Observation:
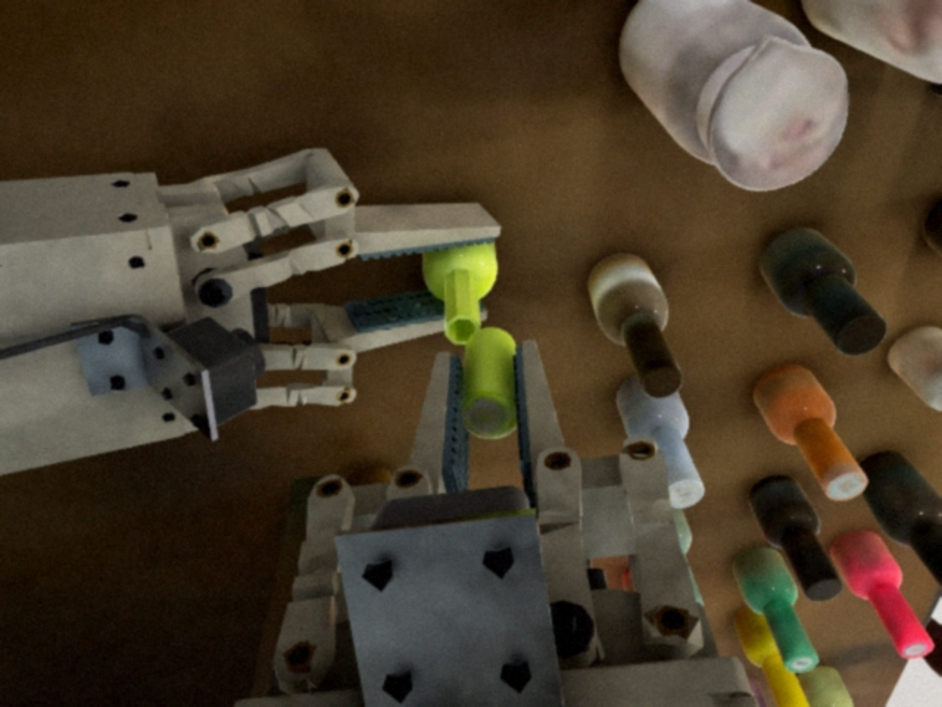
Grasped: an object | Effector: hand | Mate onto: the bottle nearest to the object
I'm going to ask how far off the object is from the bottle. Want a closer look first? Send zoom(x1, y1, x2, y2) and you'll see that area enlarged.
zoom(400, 240, 580, 420)
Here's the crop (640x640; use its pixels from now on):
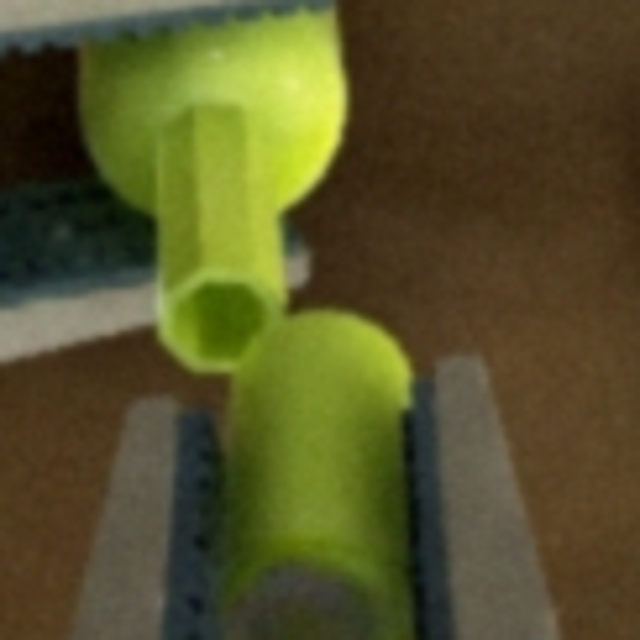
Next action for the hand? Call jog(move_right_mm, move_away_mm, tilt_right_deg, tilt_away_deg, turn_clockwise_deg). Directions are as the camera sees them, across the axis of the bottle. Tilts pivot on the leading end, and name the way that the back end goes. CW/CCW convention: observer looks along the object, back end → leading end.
jog(-9.0, 1.5, 3, 3, 0)
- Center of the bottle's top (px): [221, 321]
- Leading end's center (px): [321, 385]
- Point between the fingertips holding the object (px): [322, 494]
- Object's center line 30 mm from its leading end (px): [322, 579]
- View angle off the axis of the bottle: 34°
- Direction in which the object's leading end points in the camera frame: [0.02, -0.54, 0.84]
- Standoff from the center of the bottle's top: 14 mm
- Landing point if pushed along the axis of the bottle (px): [312, 301]
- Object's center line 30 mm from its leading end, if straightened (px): [344, 594]
